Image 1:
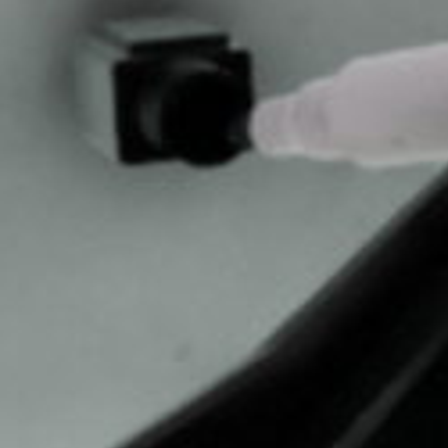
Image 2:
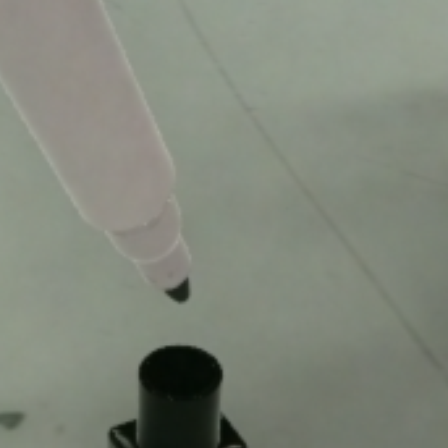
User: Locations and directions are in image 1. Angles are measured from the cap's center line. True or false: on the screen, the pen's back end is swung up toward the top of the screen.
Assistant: True
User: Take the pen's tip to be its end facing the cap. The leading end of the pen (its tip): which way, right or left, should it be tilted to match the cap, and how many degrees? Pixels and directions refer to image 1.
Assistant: Right, 24.6°
